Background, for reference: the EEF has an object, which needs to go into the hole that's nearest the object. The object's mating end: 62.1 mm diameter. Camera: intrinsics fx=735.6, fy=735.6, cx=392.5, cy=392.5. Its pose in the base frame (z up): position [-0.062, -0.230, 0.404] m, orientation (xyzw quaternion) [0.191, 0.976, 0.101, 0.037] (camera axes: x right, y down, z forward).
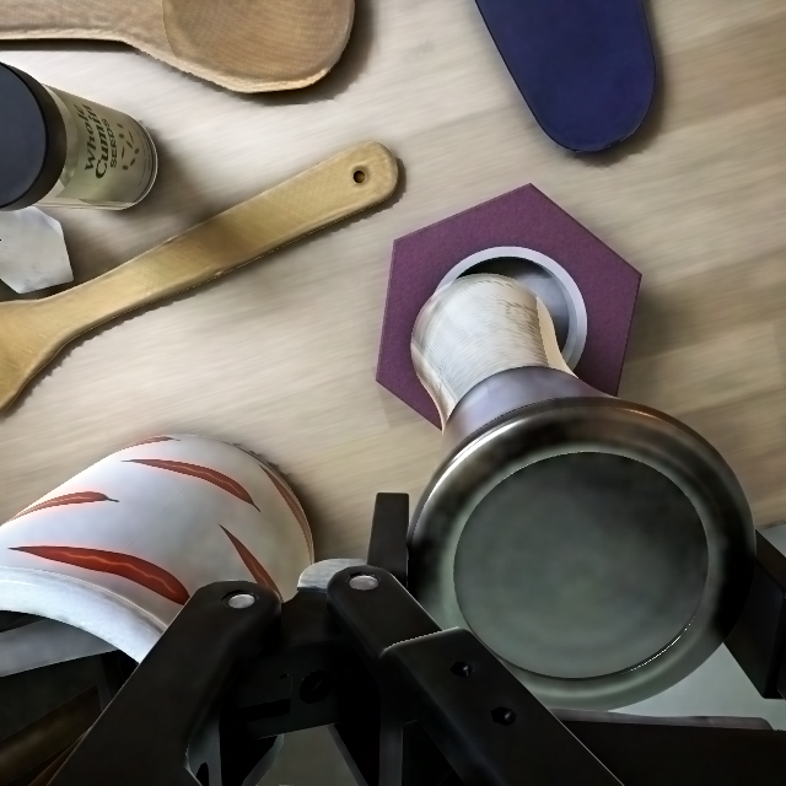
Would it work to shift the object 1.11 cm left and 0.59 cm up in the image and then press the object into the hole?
No. That move goes the wrong way. Swing the object's rear end 4 deg up in the image, pivoting on its leading end. Move the object 1.11 cm right and 0.59 cm up in the image. Then guide it straight in.
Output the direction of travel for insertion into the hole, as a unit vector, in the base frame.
[0.00, 0.00, -1.00]
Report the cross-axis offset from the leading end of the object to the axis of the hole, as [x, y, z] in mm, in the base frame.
[-12.5, -1.2, 0.0]
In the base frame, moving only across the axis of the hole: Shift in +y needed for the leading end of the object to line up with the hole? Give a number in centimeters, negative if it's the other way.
-0.12
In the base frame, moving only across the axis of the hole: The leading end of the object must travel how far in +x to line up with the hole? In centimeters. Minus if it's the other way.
-1.25
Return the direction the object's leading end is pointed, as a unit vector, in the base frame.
[-0.02, -0.07, -1.00]
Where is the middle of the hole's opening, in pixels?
(506, 328)
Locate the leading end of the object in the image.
(482, 345)
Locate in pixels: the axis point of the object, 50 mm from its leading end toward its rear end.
(495, 375)
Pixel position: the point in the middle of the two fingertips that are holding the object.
(545, 528)
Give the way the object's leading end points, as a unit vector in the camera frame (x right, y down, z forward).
[0.02, -0.28, 0.96]
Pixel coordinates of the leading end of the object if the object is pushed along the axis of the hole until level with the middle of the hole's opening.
(480, 341)
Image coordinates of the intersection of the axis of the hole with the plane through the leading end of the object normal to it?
(509, 331)
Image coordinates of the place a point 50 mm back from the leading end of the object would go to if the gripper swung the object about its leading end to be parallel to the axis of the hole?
(494, 365)
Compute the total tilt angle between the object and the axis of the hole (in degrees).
4 deg
